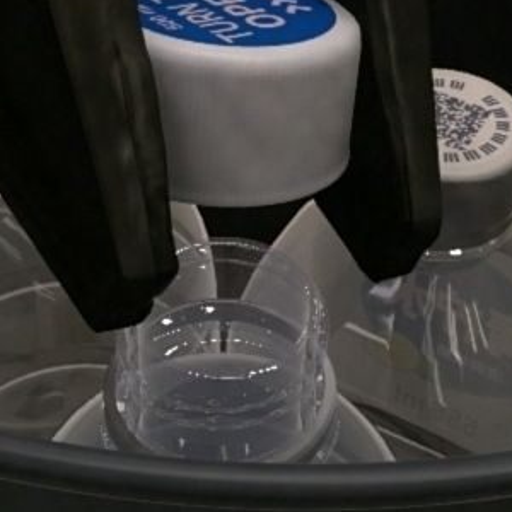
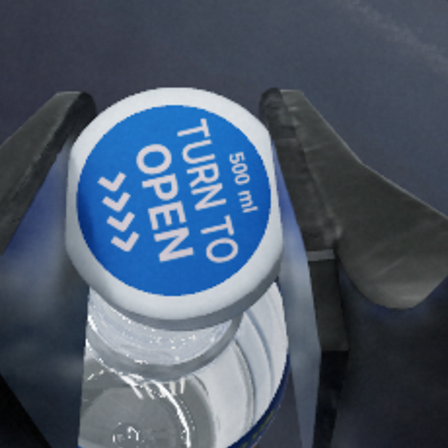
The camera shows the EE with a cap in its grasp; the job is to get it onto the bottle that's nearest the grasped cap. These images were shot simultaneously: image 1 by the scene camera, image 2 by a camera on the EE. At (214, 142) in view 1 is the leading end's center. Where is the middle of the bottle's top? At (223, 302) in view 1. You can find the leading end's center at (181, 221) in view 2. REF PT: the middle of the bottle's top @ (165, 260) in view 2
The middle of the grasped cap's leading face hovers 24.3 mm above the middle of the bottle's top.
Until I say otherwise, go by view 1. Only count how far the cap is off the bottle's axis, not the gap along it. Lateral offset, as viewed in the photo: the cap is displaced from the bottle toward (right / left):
Left
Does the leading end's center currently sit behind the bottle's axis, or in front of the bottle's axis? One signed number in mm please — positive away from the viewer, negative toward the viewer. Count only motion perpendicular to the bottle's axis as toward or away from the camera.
2
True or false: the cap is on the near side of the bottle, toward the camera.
False
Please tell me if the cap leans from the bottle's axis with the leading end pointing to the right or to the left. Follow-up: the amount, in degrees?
Left, 3°
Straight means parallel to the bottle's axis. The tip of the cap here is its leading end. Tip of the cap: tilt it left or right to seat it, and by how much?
Right by 3°
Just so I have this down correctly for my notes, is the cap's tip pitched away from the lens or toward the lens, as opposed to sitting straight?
Toward
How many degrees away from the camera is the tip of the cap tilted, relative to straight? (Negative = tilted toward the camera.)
-14°
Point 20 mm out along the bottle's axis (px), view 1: (226, 182)
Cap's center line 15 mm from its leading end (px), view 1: (224, 19)
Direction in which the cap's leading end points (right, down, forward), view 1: [-0.11, 0.90, 0.43]
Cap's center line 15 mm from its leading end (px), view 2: (173, 201)
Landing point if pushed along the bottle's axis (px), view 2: (169, 274)
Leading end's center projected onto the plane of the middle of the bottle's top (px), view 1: (211, 291)
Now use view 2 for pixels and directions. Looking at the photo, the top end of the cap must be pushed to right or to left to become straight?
right
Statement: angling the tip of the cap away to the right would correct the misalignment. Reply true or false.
false
